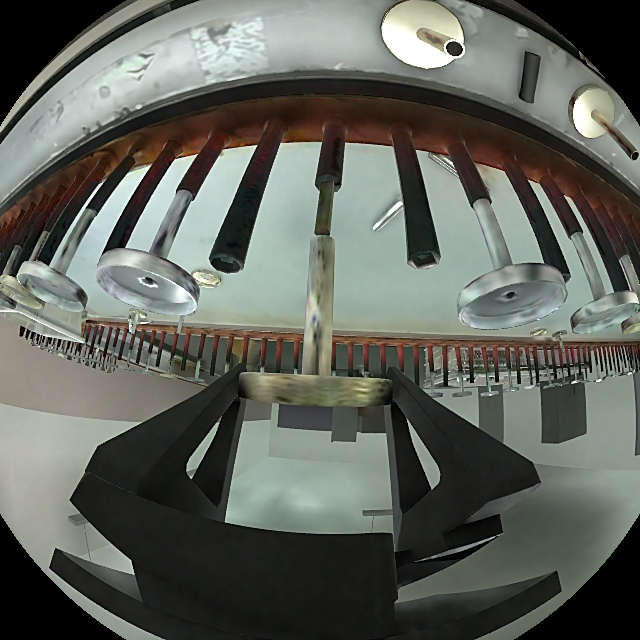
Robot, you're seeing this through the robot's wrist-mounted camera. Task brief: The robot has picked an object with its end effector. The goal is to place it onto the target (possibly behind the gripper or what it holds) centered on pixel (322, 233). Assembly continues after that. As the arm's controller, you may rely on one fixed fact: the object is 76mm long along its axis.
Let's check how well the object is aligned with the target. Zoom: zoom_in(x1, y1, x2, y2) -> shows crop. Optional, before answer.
zoom_in(270, 200, 370, 300)
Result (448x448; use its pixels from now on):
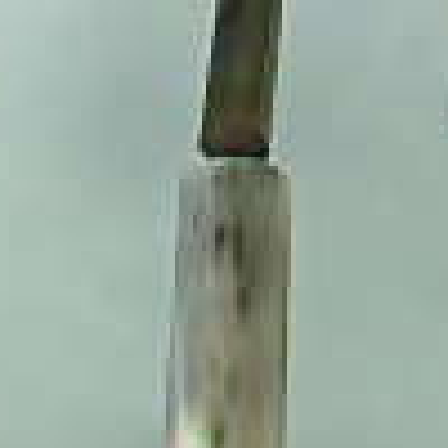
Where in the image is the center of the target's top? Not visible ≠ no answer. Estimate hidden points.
x=234, y=150
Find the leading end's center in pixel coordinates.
x=236, y=186
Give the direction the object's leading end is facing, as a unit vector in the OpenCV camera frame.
[0.05, -0.97, 0.25]
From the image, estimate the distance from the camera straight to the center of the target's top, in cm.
13.2 cm
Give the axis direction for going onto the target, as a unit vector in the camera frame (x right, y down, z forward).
[0.06, -0.93, 0.35]
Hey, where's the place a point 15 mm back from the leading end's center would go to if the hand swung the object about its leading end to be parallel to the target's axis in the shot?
x=228, y=297
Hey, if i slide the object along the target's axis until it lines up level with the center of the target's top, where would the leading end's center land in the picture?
x=238, y=161
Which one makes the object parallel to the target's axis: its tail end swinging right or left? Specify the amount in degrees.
1° left
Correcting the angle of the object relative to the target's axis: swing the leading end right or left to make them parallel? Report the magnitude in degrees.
1° right
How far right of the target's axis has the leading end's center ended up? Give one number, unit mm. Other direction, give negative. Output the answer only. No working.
1
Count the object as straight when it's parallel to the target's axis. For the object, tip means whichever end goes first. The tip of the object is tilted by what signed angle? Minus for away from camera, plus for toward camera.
+6°
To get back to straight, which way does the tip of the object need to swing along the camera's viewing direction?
Away from the camera
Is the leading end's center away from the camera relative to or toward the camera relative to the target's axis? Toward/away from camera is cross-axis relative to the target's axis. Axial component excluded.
away
